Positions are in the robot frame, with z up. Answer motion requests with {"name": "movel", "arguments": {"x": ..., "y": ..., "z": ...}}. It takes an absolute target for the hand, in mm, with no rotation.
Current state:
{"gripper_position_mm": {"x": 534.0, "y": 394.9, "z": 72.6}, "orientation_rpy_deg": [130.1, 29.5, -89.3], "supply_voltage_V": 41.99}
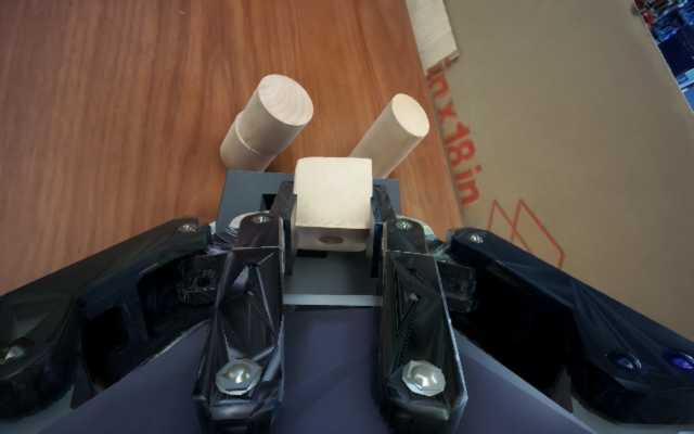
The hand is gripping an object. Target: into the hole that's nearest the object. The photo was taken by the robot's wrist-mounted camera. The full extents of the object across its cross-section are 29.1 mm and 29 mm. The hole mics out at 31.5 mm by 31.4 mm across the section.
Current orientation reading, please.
[130.1, 29.5, -89.3]
